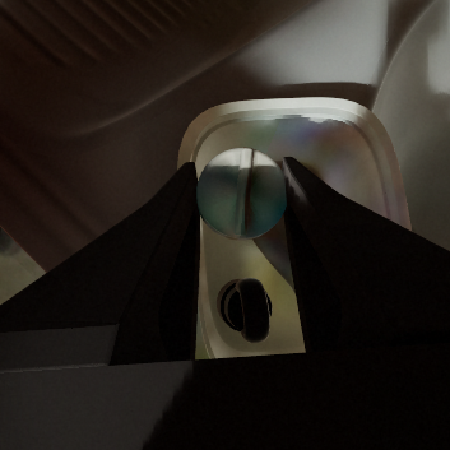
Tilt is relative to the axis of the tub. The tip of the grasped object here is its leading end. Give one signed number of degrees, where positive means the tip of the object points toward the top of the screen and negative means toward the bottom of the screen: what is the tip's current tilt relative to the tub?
5
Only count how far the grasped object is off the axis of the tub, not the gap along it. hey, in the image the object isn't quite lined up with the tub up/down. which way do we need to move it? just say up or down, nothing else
down
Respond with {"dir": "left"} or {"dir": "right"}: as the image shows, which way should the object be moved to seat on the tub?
{"dir": "right"}
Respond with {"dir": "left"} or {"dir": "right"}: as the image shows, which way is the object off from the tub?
{"dir": "left"}
